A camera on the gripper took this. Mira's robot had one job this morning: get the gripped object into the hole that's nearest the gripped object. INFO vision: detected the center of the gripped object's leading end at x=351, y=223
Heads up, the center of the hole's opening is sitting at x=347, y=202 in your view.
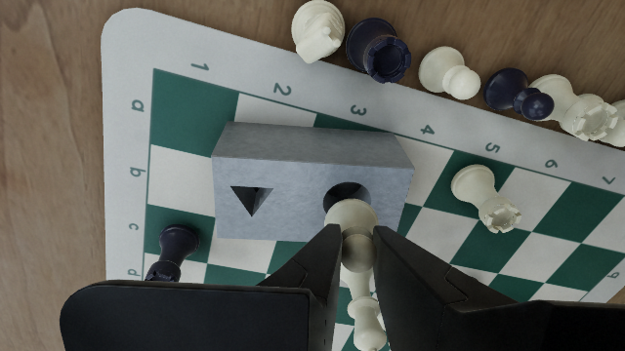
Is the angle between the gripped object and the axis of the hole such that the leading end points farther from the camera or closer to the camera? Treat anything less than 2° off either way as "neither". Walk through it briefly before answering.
If it were straight, the gripped object would be seen about 40° from end-on
It's seen about 21° from end-on
Its rear end leans 40 - 21 = 19° closer to the camera, so its leading end points farther from the camera
Answer: farther

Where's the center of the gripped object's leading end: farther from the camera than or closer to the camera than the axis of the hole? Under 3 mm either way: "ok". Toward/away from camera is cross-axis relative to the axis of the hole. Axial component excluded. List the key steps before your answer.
Leading end at x=351, y=223, hole at x=347, y=202
Gap along the axis ≈ 18.7 mm
Pushed straight in, it lands at x=344, y=195
Its miss has a component of 6.9 px closer to the camera
Scale that way ≈ 1.86 px/mm
Offset = 6.9 / 1.86 = 3.7 mm
Answer: closer

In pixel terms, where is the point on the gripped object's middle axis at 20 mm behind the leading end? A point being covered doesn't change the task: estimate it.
x=355, y=244

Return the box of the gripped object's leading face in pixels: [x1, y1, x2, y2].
[324, 197, 377, 247]

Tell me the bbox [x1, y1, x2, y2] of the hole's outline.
[322, 181, 371, 221]

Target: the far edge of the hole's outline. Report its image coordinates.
x=351, y=221

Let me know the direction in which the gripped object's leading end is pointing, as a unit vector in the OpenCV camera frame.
[0.03, -0.21, 0.98]

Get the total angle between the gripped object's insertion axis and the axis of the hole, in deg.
19
